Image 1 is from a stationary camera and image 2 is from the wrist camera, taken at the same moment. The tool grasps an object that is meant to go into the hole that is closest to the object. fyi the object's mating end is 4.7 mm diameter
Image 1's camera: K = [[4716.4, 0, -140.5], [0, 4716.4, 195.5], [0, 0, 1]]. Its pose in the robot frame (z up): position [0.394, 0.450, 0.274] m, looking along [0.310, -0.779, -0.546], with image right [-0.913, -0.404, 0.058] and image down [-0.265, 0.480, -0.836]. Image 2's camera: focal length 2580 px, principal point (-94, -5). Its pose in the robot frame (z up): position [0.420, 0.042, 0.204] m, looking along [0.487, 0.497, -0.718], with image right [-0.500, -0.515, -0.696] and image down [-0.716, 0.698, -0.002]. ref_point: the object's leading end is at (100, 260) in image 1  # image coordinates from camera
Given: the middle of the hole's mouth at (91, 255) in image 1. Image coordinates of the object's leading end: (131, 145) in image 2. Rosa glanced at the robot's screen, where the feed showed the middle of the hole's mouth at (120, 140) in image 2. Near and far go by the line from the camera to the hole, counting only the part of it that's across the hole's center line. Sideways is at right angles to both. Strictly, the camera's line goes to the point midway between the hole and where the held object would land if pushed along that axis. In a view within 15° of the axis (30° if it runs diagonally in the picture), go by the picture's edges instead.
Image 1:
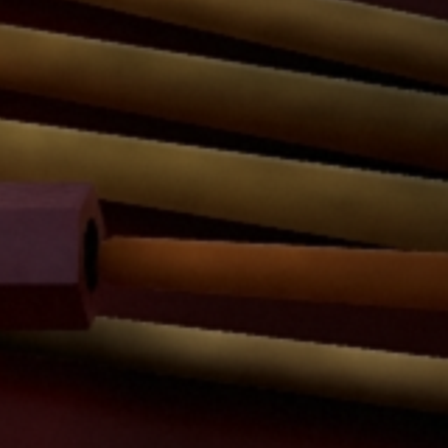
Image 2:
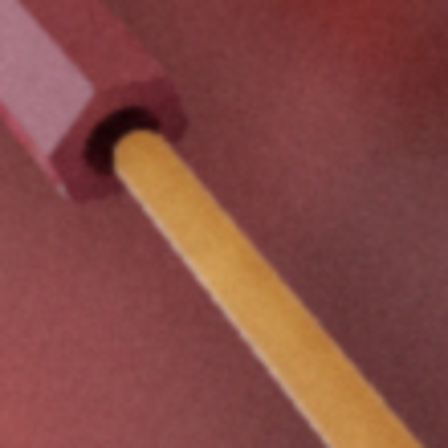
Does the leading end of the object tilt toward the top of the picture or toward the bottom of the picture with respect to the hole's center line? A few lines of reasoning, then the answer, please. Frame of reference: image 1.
Leading end at (100, 260)
20 mm back along its center line: (336, 275)
If it were straight, that would be at (337, 260)
The difference has a component of 14.9 px toward the bottom of the picture
At about 12.09 px/mm, that's 14.9 / 12.09 = 1.2 mm
Its rear end leans asin(1.2 / 20) = 3° that way, so its leading end points toward the top of the picture
Final answer: Up
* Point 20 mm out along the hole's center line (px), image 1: (328, 254)
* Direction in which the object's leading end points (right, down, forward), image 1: [-0.96, -0.06, 0.27]
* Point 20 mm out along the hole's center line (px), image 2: (267, 311)
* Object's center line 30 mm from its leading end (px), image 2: (361, 431)
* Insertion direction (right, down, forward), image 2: [-0.45, -0.55, 0.71]
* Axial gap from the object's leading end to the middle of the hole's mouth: 0.7 mm
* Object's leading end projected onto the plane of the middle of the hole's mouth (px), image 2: (127, 140)
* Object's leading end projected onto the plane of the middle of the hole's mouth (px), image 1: (92, 260)
